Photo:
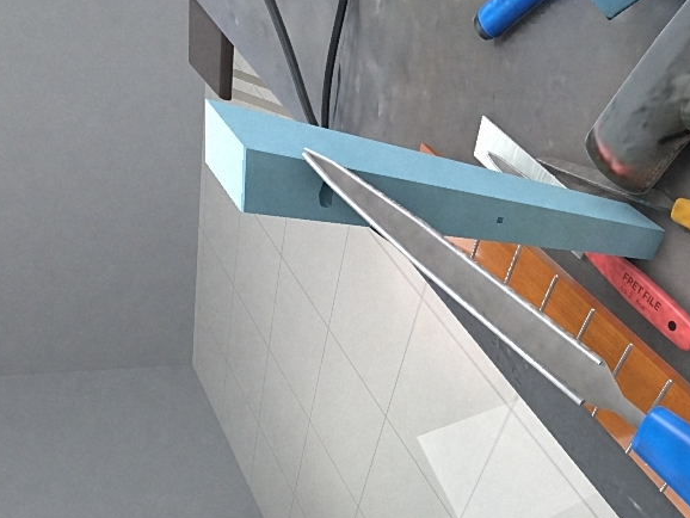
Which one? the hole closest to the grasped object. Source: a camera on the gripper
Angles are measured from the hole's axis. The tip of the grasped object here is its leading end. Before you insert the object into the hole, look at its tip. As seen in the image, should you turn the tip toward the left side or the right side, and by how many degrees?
The right side, 7 degrees
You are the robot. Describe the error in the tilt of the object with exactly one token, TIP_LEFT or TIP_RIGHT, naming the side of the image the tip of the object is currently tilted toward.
TIP_LEFT
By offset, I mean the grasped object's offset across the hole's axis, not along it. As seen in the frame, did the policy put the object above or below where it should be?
Above
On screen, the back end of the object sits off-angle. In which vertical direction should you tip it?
Up
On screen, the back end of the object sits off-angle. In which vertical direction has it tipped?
Down
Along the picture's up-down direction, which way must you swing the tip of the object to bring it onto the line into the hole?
Downward
